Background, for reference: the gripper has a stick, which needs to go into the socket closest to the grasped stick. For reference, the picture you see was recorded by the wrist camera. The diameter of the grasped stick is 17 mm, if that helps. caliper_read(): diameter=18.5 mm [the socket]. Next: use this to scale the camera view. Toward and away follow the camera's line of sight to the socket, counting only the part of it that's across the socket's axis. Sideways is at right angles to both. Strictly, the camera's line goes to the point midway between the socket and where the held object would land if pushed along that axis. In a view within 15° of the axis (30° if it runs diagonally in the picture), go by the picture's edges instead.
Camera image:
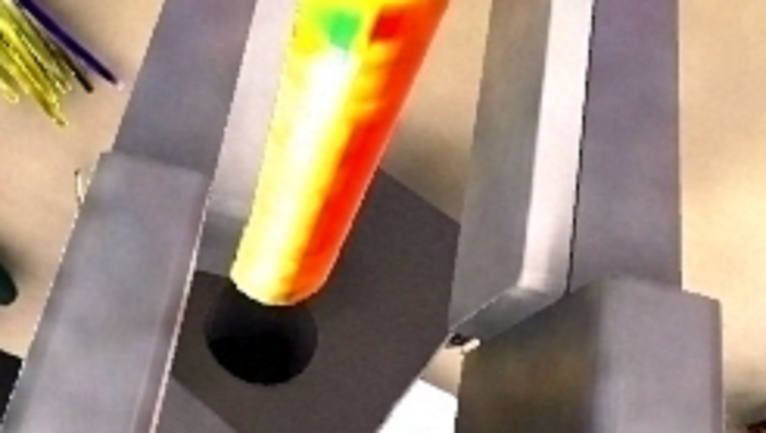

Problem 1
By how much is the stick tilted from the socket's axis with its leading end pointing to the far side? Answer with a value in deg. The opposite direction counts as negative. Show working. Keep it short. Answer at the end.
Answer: If it were straight, the stick would be seen about 32° from end-on
It's seen about 31° from end-on
Its tail end leans 32 - 31 = 1° to the near side, so its leading end points to the far side
Answer: 1
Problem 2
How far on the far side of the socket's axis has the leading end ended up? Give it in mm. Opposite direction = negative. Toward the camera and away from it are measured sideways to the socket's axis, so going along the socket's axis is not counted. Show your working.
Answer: Leading end at (273, 260), socket at (260, 330)
Gap along the axis ≈ 11.9 mm
Pushed straight in, it lands at (261, 297)
Its miss has a component of 30.8 px to the far side
Scale that way ≈ 5.43 px/mm
Offset = 30.8 / 5.43 = 5.7 mm
Answer: 5.7
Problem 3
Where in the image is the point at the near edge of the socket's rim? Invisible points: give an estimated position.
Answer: (242, 380)
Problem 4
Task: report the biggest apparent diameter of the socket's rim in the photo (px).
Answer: 117 px
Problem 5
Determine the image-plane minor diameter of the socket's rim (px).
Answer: 102 px
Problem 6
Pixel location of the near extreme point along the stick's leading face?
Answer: (258, 304)
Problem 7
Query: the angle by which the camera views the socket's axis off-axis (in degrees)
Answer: 28°
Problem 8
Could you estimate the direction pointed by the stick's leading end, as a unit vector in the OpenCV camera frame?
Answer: [-0.10, 0.61, 0.78]
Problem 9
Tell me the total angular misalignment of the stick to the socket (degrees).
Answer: 1°
